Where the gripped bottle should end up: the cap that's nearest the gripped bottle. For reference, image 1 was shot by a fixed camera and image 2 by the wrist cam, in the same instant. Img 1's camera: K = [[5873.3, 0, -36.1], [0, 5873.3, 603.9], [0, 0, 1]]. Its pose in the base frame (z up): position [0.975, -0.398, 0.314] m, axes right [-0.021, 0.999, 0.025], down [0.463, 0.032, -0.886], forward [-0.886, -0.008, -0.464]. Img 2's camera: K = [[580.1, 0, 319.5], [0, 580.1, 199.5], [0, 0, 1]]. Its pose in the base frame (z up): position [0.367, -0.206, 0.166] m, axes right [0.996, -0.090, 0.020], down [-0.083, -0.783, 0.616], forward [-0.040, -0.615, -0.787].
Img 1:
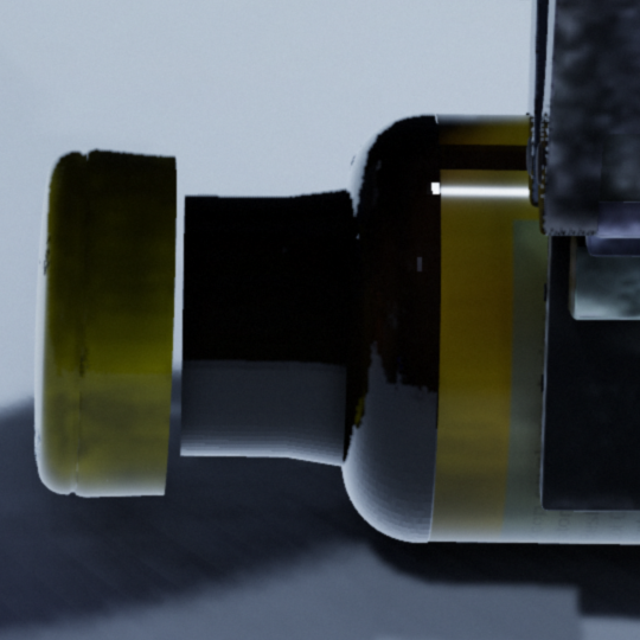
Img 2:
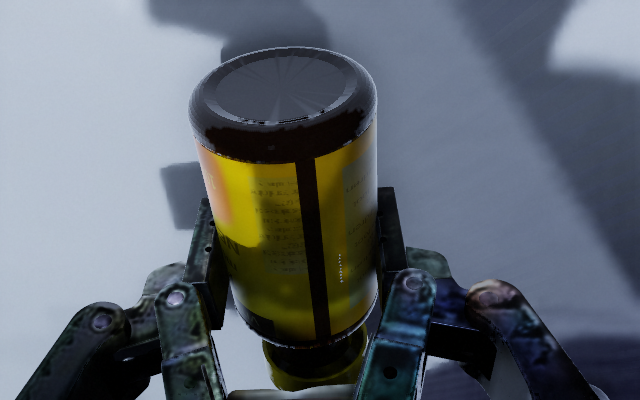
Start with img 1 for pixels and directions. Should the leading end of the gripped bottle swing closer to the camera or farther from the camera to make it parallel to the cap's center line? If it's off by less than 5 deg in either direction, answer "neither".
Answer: neither

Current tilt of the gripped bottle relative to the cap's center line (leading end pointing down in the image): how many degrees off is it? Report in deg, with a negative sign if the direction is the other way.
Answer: 1

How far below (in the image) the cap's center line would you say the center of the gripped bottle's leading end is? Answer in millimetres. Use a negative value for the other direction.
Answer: 0
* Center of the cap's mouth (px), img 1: (169, 324)
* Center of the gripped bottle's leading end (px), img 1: (182, 324)
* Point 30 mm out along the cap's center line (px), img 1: (426, 333)
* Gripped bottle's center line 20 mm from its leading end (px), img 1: (354, 327)
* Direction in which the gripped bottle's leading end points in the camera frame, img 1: [-1.00, -0.02, 0.04]
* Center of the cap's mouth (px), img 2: (314, 336)
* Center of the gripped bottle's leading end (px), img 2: (311, 333)
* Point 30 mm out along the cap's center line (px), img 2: (306, 280)
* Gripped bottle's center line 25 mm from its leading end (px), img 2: (306, 288)
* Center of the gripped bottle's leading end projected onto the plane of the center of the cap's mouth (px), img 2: (312, 336)
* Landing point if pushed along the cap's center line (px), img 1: (168, 324)

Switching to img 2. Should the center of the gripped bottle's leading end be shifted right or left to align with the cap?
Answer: Right

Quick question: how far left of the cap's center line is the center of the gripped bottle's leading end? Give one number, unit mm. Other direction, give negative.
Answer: 1
